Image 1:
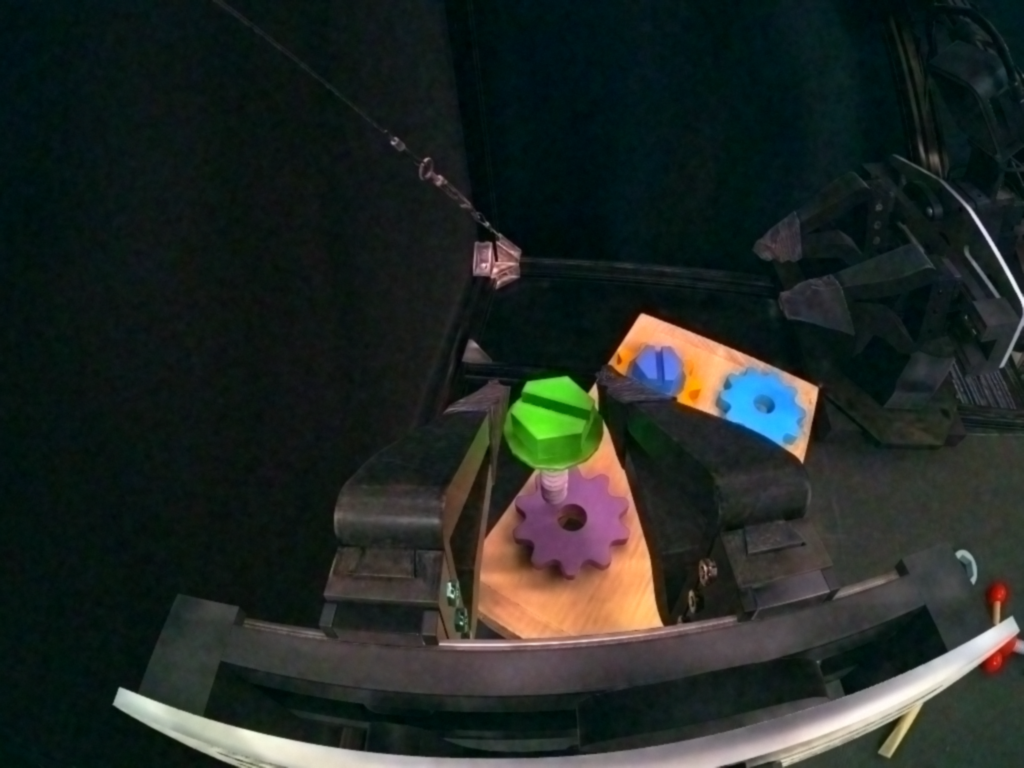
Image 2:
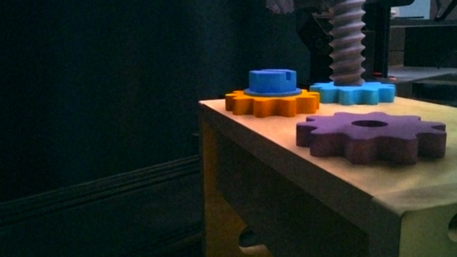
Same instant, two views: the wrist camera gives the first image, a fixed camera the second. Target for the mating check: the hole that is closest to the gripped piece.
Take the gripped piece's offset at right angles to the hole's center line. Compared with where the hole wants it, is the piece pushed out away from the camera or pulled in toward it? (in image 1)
Pushed out
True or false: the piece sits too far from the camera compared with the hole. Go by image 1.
True
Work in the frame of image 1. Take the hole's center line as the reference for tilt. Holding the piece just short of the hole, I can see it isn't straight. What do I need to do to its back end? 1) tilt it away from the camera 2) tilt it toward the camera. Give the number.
2
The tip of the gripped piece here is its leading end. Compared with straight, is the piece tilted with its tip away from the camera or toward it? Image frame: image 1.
It's tilted with its tip toward the camera.
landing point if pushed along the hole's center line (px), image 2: (347, 125)
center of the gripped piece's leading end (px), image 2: (348, 85)
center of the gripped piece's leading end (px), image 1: (554, 493)
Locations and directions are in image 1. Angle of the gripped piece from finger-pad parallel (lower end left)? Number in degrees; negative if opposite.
-1
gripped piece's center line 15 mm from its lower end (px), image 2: (348, 43)
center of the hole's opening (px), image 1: (572, 517)
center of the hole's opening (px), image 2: (369, 123)
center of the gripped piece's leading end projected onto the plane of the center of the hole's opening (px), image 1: (554, 507)
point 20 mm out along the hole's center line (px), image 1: (573, 498)
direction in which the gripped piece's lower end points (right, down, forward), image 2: [0.05, 0.98, 0.18]
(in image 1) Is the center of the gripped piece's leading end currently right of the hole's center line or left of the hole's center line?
left
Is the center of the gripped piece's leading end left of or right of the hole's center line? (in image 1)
left
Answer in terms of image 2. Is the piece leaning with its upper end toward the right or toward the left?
Its upper end is leaning toward the left.
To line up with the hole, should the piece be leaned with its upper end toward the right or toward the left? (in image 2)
Its upper end should be leaned toward the right.
